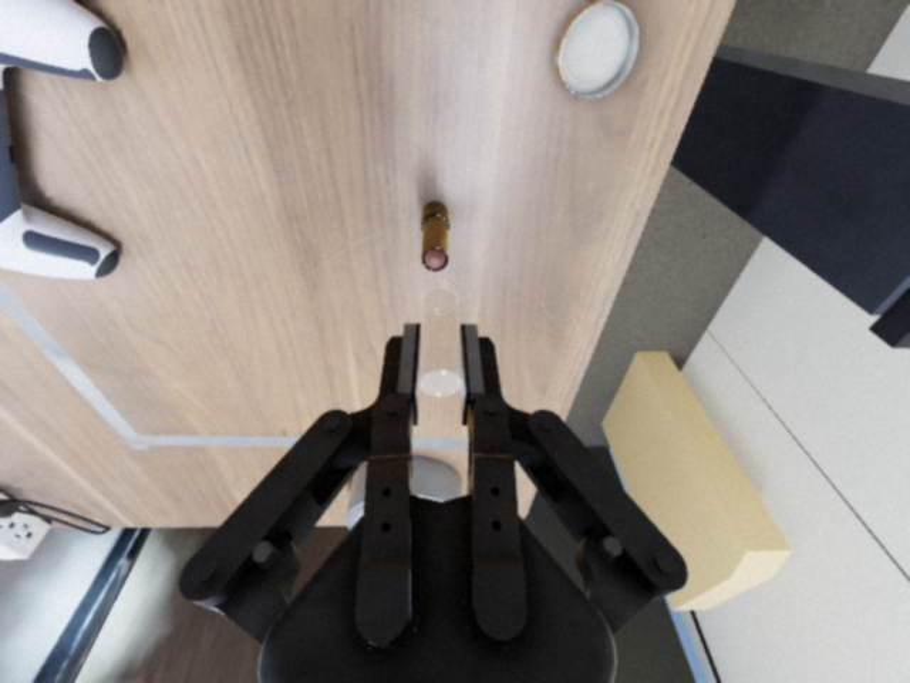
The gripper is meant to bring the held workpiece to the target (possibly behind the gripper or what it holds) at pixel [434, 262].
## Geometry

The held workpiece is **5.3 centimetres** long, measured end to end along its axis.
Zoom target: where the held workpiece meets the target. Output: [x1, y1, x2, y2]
[360, 200, 510, 350]
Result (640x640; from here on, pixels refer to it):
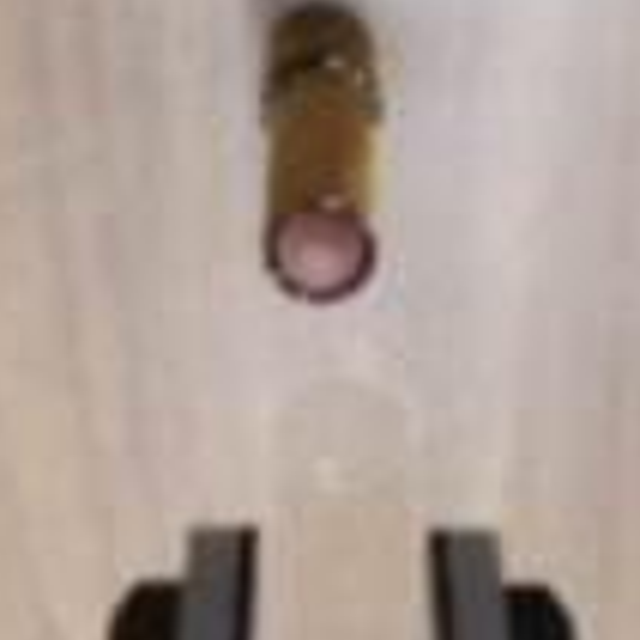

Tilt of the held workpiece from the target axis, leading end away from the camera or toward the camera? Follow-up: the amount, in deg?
toward, 5.9°

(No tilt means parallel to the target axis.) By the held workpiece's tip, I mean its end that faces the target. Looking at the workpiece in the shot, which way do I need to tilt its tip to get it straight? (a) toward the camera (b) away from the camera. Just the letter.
b
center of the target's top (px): (318, 266)
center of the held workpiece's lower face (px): (339, 409)
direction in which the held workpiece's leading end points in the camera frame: [-0.03, -0.74, 0.67]
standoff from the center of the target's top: 31.3 mm
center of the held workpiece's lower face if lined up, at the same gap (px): (318, 410)
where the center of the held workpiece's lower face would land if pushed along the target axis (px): (337, 265)
